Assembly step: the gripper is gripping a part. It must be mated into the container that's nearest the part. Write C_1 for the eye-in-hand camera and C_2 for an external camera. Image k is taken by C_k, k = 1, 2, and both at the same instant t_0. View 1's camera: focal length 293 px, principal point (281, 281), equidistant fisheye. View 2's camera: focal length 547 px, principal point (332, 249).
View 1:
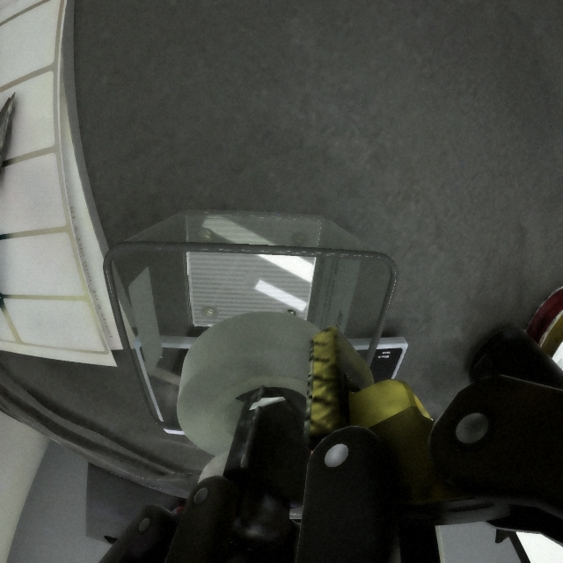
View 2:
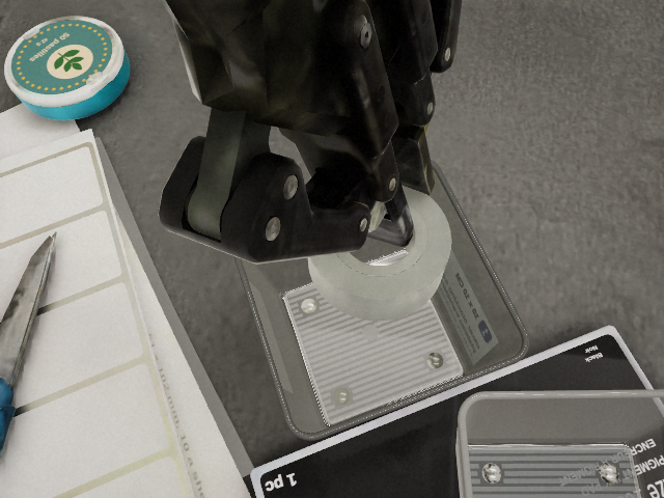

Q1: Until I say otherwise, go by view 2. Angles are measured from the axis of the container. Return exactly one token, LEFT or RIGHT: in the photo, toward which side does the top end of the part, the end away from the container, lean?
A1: RIGHT

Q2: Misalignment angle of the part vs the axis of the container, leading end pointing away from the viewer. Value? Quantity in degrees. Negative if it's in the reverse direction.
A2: -7

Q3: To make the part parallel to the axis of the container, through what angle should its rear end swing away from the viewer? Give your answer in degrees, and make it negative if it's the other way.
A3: -7

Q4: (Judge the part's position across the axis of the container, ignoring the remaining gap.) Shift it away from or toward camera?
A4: Toward

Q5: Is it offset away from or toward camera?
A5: Away

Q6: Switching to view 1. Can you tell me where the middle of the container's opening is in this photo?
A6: (248, 369)

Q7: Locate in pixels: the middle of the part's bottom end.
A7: (260, 377)

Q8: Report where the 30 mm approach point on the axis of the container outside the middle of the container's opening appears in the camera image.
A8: (247, 436)

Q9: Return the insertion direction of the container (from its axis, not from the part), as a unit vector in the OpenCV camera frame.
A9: [-0.07, -0.48, 0.87]

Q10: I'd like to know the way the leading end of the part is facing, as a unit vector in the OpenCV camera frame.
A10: [-0.17, -0.40, 0.90]

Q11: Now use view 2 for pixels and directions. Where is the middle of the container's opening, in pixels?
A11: (370, 283)

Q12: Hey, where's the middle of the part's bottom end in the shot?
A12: (375, 259)

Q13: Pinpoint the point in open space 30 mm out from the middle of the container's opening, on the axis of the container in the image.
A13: (370, 253)

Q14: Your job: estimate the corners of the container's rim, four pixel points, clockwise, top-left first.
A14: (229, 225), (429, 156), (532, 349), (297, 440)

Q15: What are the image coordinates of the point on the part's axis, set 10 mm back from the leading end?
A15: (377, 246)

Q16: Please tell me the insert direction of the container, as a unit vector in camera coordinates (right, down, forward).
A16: [0.06, 0.41, 0.91]

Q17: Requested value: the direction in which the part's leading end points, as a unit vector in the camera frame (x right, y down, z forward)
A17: [0.01, 0.52, 0.86]

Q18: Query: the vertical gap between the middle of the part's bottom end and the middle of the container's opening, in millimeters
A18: 9.3

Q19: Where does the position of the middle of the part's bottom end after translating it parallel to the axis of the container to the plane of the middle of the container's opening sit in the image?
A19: (375, 268)

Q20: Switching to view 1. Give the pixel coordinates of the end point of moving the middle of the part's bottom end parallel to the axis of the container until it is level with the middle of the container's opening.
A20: (260, 359)

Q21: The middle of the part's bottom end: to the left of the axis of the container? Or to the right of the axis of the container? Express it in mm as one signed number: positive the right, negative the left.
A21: 4.5

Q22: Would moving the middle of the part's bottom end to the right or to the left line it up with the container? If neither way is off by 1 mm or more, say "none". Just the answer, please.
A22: Left
